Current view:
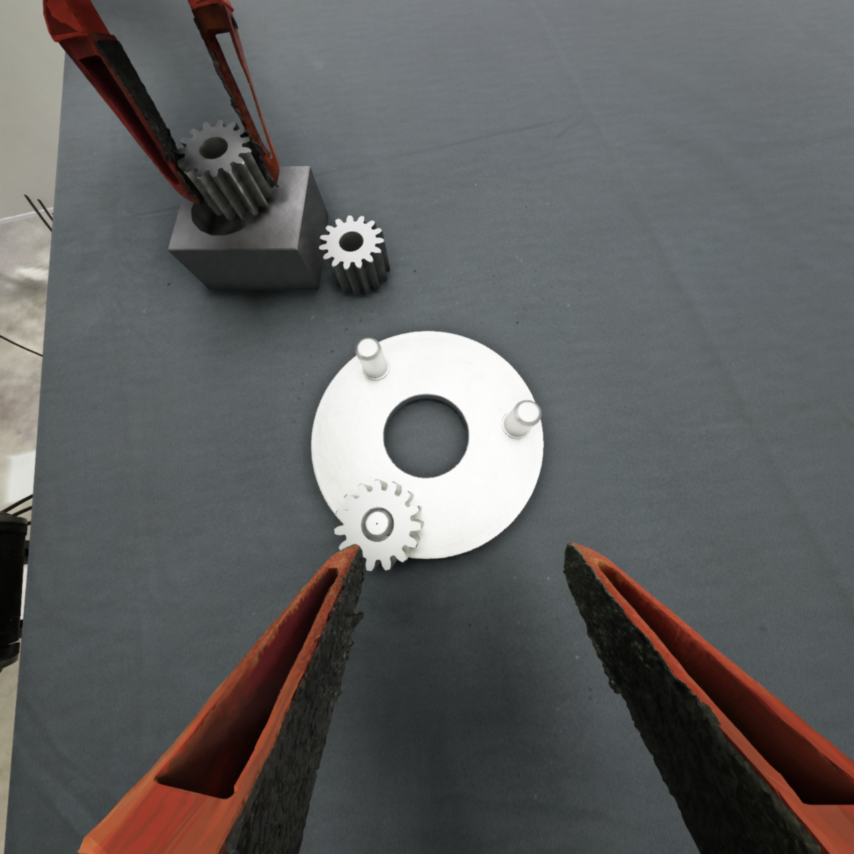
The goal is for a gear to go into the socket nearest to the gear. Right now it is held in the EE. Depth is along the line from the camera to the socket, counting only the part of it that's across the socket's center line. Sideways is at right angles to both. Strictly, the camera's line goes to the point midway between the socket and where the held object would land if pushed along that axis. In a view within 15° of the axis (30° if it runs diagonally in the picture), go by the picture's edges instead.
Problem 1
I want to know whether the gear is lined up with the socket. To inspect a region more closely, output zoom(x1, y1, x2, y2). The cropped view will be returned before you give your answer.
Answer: zoom(160, 120, 340, 300)
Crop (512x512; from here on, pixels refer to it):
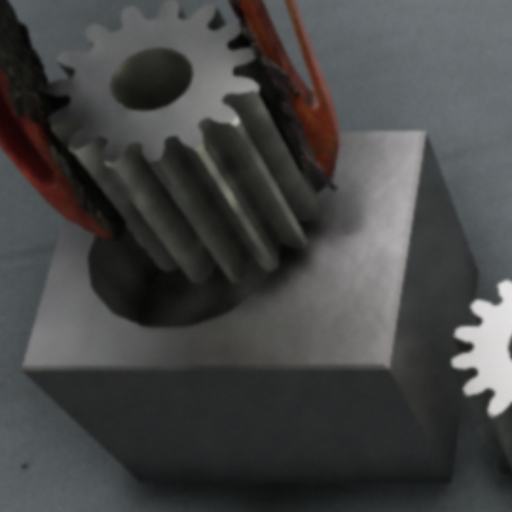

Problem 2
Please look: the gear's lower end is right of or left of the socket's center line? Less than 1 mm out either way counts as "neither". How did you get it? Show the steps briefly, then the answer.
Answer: Bottom at (232, 207), socket at (185, 247)
Gap along the axis ≈ 2.5 mm
Pushed straight in, it lands at (239, 218)
Its miss has a component of 61.6 px right
Scale that way ≈ 4.56 px/mm
Offset = 61.6 / 4.56 = 13.5 mm
Final answer: right

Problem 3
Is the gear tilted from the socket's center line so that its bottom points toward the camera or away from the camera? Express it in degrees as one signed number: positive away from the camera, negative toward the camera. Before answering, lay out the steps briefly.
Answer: Bottom at (232, 207)
20 mm back along its center line: (170, 109)
If it were straight, that would be at (170, 108)
The difference has a component of 0.7 px toward the camera
At about 3.71 px/mm, that's 0.7 / 3.71 = 0.2 mm
Its back end leans asin(0.2 / 20) = 1° that way, so its bottom points away from the camera
Final answer: +1
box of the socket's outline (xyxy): [88, 172, 281, 327]
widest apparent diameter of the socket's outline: 199 px
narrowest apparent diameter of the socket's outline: 148 px
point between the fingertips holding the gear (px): (225, 202)
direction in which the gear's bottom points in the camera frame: [0.03, 0.24, 0.97]
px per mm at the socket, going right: 4.6
